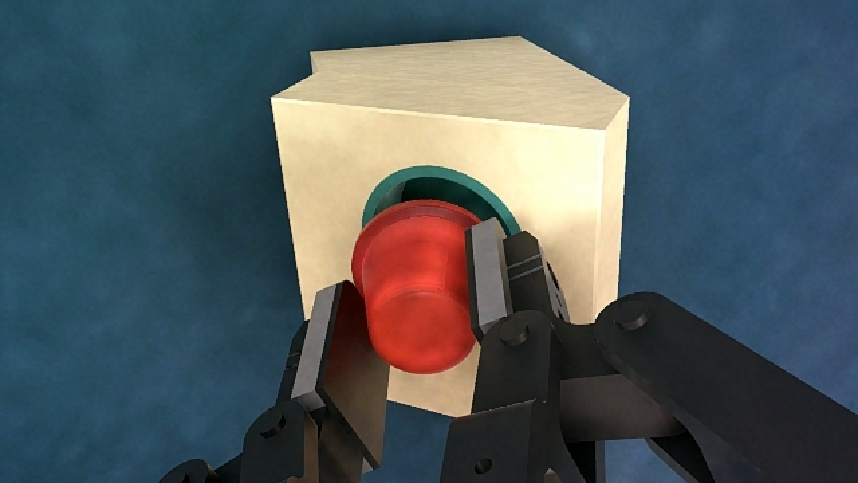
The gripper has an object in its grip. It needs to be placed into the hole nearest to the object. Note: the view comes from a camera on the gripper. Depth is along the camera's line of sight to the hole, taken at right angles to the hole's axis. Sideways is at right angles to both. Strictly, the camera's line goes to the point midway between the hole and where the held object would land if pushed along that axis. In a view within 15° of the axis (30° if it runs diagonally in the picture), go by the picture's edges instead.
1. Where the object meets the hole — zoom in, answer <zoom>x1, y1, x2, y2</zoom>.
<zoom>250, 133, 600, 483</zoom>
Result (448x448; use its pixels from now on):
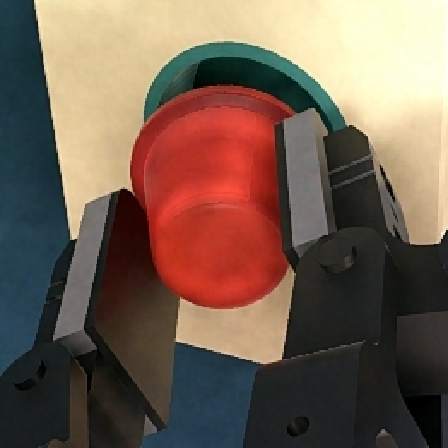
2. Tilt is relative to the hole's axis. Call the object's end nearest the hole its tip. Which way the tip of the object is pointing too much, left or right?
It points too much to the left.
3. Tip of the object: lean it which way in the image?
Right
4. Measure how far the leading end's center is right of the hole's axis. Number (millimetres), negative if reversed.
-1
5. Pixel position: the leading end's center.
(225, 169)
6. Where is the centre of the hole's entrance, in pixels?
(245, 151)
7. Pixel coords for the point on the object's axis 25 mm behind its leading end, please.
(221, 253)
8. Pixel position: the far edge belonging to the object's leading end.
(176, 234)
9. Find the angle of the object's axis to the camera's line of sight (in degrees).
31.7°
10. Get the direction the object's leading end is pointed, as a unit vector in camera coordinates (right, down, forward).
[0.02, -0.50, 0.87]
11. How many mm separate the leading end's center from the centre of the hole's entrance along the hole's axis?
8 mm
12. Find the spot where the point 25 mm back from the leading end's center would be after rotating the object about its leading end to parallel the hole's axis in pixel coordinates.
(158, 243)
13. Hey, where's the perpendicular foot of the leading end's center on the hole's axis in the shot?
(226, 172)
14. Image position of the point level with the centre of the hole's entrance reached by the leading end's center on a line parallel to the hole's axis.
(244, 148)
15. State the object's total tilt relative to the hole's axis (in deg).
23.7°
